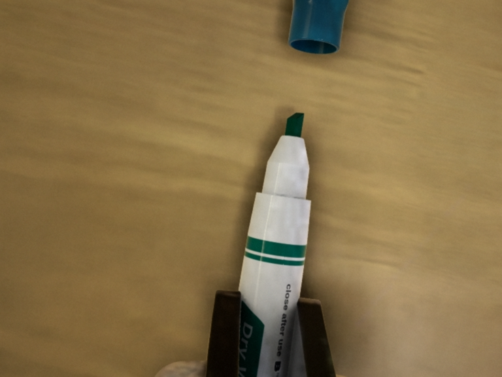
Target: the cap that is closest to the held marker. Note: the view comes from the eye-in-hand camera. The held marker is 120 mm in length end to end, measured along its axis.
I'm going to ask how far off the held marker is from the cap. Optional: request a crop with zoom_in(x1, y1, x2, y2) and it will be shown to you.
zoom_in(190, 20, 400, 230)
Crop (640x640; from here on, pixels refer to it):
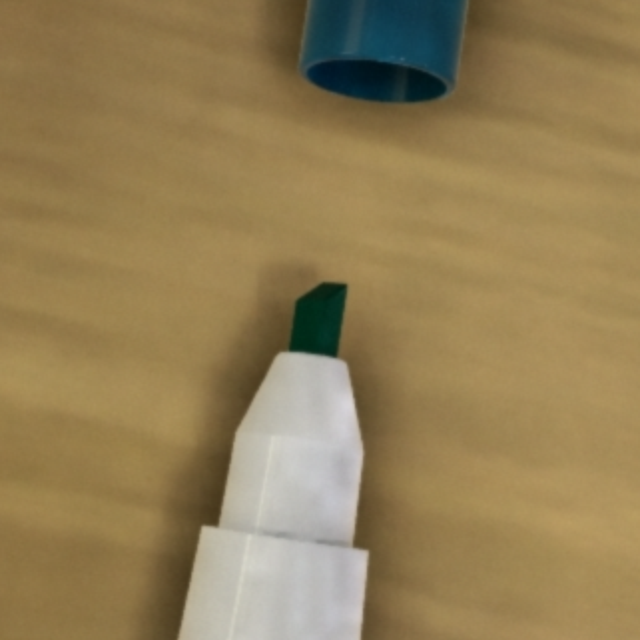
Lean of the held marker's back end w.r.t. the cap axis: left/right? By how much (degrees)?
left, 0.3°
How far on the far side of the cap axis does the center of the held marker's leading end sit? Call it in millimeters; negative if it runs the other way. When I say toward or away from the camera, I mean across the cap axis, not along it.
2.1
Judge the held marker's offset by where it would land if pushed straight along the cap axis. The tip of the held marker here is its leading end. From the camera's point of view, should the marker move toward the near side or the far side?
Toward the near side.
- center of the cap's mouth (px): [376, 81]
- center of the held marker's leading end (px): [328, 279]
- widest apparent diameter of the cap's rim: 141 px
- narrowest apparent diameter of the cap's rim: 40 px
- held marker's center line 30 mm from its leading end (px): [280, 596]
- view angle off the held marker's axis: 80.7°
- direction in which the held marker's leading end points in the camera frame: [0.15, -0.99, 0.00]
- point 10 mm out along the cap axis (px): [360, 189]
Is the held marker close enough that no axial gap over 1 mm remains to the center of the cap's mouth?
no
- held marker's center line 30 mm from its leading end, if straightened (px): [282, 596]
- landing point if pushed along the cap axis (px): [356, 85]
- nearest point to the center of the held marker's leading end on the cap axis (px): [347, 278]
